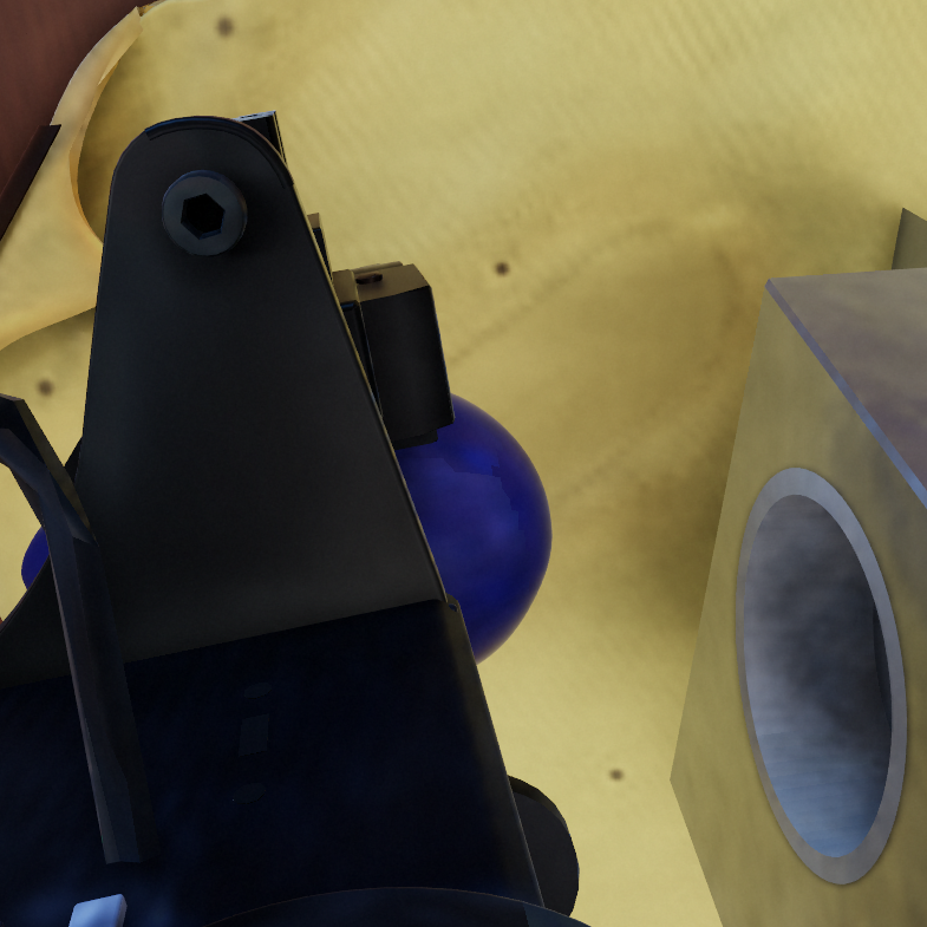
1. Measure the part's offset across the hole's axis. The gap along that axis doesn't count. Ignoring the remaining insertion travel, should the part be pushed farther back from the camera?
No.
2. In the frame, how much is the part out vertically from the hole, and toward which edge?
21.2 mm, toward the top edge
